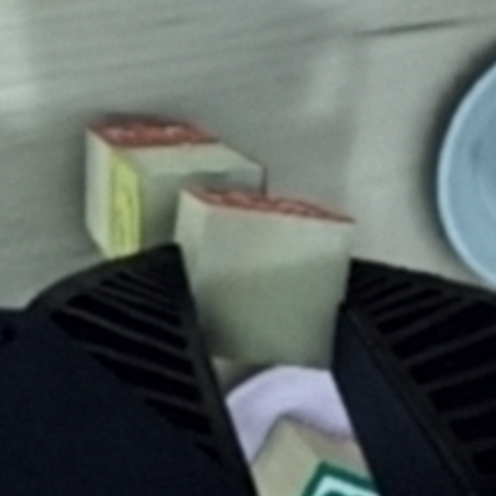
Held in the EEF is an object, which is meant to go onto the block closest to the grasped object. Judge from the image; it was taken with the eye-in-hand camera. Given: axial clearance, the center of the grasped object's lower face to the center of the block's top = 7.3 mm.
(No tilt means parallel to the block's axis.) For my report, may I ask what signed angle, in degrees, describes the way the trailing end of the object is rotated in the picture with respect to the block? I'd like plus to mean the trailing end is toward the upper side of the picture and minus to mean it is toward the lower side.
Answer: +7°

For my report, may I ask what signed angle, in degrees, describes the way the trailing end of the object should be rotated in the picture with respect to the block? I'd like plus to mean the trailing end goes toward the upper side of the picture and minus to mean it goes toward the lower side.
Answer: -7°

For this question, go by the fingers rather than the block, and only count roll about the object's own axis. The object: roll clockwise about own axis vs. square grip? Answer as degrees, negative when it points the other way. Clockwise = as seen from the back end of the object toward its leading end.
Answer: +6

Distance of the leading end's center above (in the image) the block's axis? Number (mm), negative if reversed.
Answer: -4.5

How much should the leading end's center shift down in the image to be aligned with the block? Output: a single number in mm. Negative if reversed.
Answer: -4.5

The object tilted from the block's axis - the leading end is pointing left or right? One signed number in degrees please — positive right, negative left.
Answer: +7

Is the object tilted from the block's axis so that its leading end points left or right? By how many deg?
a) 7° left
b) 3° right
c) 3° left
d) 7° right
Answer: d

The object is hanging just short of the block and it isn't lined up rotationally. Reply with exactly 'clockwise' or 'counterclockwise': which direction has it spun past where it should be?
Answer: clockwise

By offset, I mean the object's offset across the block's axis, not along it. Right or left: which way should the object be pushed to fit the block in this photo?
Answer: It should be pushed to the left.

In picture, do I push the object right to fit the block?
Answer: No
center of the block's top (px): (202, 232)
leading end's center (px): (236, 260)
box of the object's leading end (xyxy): [162, 185, 311, 334]
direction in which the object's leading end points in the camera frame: [0.01, -0.11, 0.99]
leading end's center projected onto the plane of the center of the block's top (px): (225, 250)
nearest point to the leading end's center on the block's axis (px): (212, 241)
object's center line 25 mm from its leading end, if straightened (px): (280, 298)
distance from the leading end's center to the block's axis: 7.3 mm
